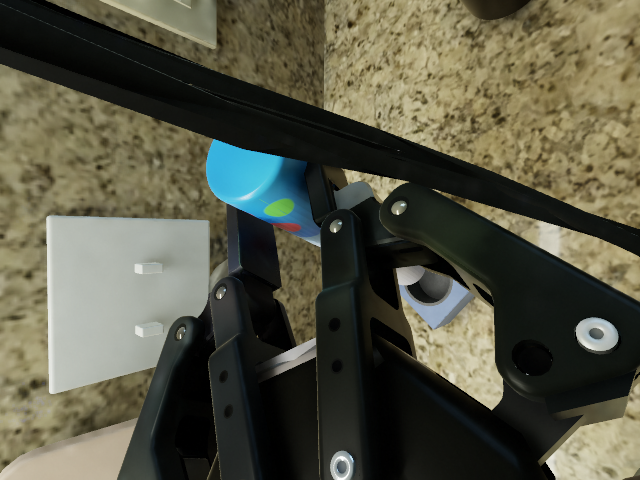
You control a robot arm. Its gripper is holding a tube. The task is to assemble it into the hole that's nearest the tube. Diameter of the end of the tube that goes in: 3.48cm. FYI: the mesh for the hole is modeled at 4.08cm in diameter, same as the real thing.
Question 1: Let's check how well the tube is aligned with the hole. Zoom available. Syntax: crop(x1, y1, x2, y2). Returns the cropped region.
crop(360, 210, 480, 330)
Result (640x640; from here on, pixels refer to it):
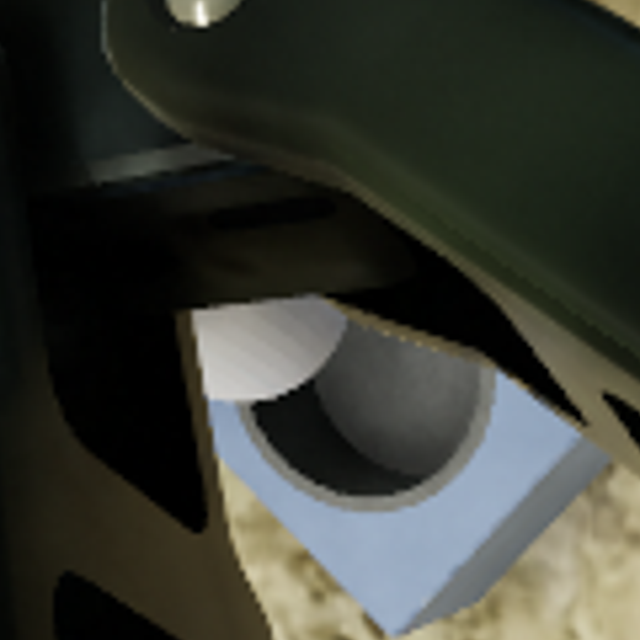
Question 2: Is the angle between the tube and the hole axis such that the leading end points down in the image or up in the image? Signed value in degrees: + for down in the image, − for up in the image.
10.2
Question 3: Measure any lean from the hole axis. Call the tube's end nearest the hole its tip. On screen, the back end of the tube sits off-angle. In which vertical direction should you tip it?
Down
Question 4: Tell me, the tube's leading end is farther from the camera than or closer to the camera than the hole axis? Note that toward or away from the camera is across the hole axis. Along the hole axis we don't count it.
Farther
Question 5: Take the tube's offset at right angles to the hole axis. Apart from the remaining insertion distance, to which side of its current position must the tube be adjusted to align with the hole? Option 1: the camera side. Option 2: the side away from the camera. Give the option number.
1
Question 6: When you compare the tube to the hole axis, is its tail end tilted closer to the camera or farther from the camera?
Closer
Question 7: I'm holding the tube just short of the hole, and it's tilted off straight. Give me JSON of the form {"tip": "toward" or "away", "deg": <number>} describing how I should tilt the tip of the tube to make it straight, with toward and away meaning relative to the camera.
{"tip": "toward", "deg": 16.6}
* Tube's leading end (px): [243, 295]
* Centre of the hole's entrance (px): [355, 369]
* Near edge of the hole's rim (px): [478, 351]
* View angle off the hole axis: 26.9°
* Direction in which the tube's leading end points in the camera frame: [0.46, 0.22, 0.86]
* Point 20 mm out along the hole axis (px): [294, 381]
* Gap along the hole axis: 9.6 mm
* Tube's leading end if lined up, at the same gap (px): [327, 374]
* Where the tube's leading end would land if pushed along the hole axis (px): [273, 291]
